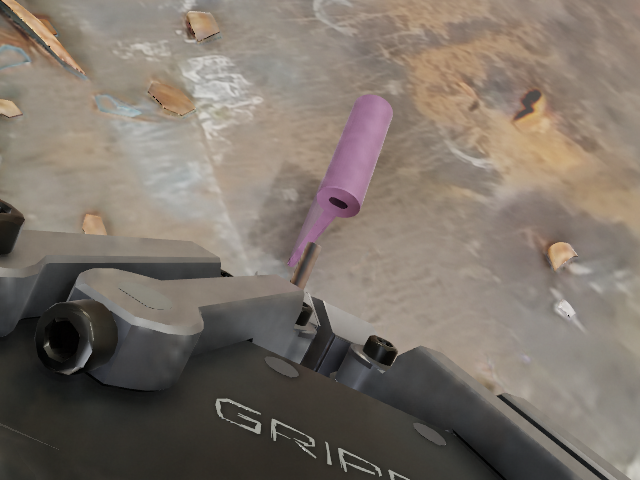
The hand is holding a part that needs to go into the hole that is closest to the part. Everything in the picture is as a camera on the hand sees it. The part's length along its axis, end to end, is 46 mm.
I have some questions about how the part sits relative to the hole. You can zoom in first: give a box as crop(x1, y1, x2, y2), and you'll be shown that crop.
crop(250, 140, 400, 290)
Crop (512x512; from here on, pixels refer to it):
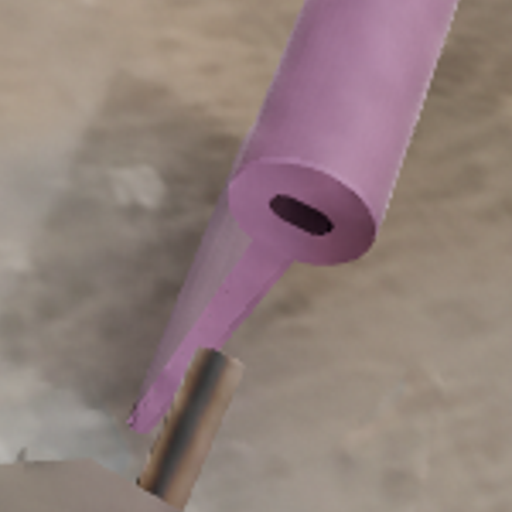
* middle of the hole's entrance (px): (301, 215)
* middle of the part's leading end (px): (221, 355)
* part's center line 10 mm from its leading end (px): (177, 460)
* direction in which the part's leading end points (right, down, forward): [0.36, -0.86, 0.36]
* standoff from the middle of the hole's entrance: 20 mm
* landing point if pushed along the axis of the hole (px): (289, 177)
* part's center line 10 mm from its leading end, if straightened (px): (183, 451)
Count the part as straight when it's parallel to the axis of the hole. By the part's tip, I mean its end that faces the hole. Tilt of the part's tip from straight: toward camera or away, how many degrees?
Toward, 12°
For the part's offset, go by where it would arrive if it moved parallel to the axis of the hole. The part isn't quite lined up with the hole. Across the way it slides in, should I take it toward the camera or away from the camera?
away
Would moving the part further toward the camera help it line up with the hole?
No
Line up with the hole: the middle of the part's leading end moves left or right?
right
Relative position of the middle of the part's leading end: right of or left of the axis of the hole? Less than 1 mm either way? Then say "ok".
left
